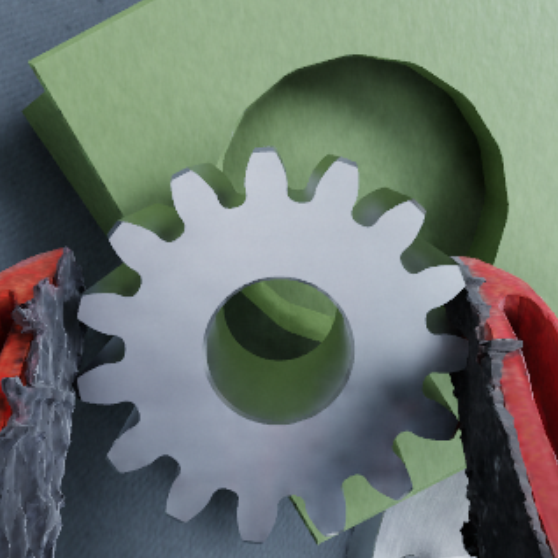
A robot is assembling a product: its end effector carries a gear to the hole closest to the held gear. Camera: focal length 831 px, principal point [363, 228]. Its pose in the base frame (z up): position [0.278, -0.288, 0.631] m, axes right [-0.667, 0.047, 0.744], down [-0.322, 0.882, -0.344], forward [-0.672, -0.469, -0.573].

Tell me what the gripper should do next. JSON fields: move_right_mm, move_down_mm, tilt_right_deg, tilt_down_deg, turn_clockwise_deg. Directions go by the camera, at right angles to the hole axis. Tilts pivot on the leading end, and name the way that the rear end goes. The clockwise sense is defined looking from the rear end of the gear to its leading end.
{"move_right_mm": 12.0, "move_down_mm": -11.3, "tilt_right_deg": -1, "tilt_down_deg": 6, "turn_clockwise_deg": 0}
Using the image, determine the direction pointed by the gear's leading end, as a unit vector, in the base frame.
[-0.57, -0.56, -0.60]
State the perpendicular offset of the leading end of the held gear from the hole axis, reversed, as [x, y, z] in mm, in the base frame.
[-3.5, -8.8, 13.5]
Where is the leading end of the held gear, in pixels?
[280, 304]
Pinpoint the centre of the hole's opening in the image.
[362, 206]
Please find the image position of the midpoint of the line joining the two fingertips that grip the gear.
[277, 302]
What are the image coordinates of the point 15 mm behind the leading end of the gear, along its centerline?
[279, 329]
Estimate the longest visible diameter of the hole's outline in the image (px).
297
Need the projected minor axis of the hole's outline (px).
290
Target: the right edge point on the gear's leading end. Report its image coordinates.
[436, 300]
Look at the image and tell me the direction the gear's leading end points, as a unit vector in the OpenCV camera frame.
[-0.09, -0.10, 0.99]
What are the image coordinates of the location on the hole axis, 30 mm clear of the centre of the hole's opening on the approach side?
[383, 252]
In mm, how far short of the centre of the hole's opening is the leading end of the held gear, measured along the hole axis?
Unclear from nearly end-on: roughly 9 to 22 mm. A side view would settle it.
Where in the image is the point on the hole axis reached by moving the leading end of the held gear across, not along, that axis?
[369, 221]
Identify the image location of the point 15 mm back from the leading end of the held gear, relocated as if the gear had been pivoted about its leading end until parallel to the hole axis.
[278, 341]
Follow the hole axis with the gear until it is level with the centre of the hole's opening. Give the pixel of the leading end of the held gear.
[281, 282]
